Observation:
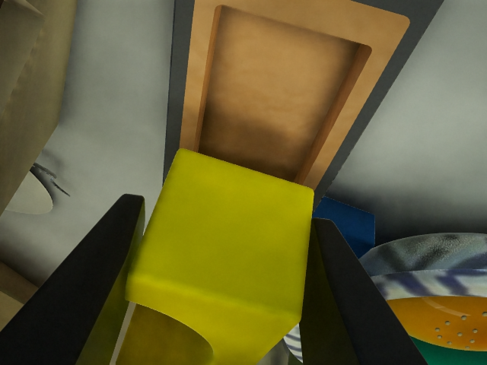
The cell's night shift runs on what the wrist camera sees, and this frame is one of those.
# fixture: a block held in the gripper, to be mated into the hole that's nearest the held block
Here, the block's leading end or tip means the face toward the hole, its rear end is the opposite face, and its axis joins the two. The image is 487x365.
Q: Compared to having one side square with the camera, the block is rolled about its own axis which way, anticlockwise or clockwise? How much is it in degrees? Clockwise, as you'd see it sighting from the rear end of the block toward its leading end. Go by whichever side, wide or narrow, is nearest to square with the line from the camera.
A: 5.6° clockwise
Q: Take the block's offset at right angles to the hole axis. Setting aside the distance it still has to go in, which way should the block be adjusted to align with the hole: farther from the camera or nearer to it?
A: Nearer
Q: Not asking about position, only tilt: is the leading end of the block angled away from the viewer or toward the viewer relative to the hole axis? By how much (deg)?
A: 4.1° away
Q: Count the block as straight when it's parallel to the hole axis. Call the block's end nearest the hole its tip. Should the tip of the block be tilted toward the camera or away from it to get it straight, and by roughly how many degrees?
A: Toward the camera, 4.1°
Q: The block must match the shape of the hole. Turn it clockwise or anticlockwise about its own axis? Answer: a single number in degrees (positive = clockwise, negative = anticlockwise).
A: -4.2
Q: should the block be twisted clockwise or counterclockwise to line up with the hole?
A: counterclockwise
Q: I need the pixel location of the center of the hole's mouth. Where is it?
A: (260, 131)
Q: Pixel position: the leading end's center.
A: (215, 240)
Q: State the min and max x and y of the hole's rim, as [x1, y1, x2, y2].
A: [187, 2, 374, 211]
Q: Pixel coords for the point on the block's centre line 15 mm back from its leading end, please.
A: (203, 293)
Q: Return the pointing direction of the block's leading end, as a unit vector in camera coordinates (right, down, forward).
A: [0.16, -0.74, 0.66]
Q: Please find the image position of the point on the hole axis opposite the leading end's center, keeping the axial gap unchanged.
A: (244, 206)
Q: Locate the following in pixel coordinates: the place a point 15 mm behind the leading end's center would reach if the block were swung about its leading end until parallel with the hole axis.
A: (202, 295)
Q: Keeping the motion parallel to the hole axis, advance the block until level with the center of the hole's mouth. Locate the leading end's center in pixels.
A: (233, 171)
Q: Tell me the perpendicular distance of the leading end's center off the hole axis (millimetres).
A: 19.0
